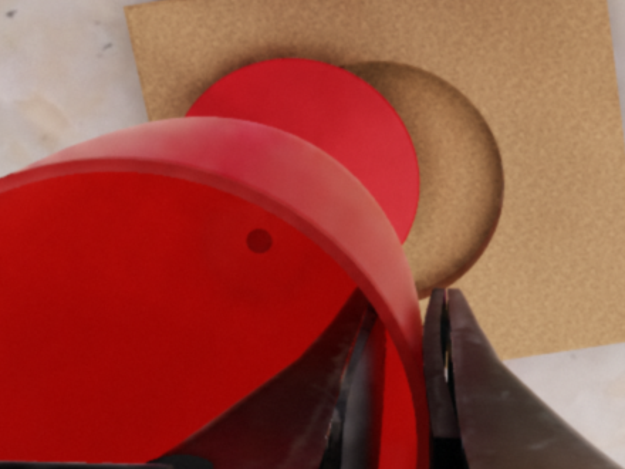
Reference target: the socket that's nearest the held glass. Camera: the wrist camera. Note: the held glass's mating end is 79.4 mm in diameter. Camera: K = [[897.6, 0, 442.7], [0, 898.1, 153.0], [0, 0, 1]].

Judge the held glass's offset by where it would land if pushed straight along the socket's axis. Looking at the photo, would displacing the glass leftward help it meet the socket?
No
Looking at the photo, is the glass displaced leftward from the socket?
Yes
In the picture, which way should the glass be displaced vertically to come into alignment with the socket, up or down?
Down
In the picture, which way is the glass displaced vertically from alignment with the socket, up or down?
Up
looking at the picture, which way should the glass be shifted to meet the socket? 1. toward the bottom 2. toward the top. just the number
1
